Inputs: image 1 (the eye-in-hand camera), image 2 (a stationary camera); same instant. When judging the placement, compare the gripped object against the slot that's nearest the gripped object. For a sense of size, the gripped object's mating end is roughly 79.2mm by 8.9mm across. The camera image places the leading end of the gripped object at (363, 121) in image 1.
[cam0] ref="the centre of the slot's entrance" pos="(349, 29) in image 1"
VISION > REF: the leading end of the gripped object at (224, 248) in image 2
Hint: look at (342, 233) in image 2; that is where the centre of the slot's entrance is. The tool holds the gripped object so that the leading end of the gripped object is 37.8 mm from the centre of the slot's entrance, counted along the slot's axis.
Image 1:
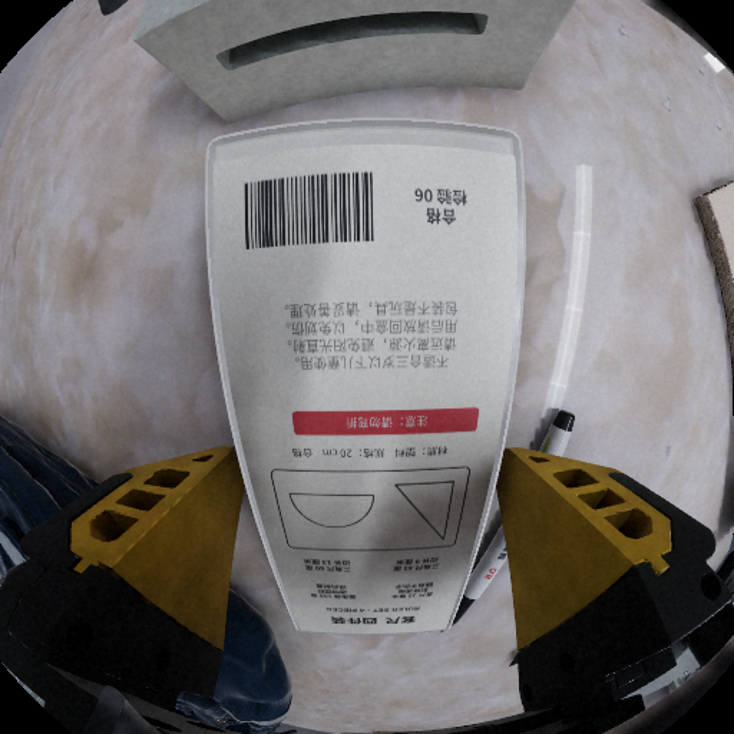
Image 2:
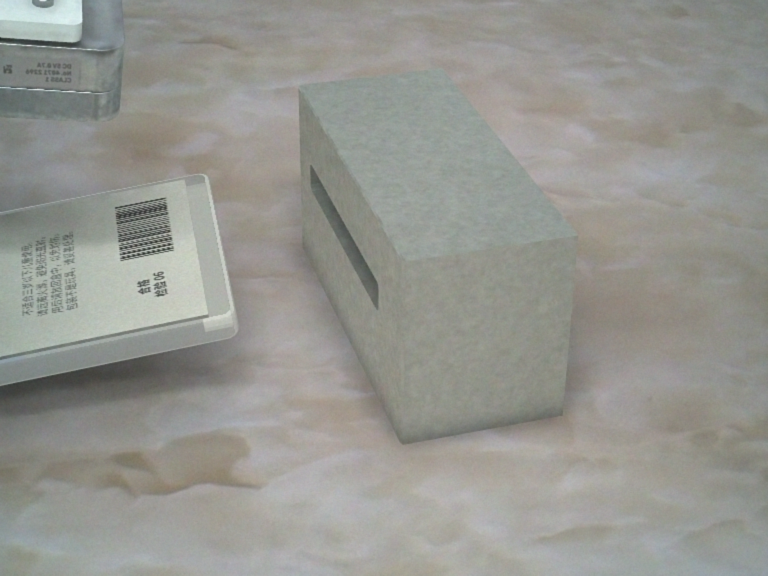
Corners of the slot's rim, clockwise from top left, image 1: (213, 55), (489, 14), (483, 35), (227, 71)
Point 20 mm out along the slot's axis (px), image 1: (356, 72)
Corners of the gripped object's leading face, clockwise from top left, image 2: (209, 171), (213, 193), (241, 336), (236, 313)
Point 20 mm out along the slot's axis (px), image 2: (280, 242)
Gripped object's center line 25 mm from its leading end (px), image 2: (144, 264)
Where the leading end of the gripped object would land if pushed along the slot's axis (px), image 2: (341, 231)
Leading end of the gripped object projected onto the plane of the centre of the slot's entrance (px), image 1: (349, 28)

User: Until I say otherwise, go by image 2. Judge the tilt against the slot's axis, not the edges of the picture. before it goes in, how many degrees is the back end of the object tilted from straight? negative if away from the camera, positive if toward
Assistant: -9.1°

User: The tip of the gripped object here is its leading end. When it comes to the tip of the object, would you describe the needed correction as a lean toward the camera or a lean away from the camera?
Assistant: Away

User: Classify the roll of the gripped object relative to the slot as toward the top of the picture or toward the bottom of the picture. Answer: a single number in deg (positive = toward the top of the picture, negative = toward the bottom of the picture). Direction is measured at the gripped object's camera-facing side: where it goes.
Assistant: -4.2

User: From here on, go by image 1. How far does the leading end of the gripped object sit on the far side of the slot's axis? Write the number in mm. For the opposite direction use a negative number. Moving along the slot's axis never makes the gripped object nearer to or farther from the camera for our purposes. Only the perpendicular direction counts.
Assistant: -0.3
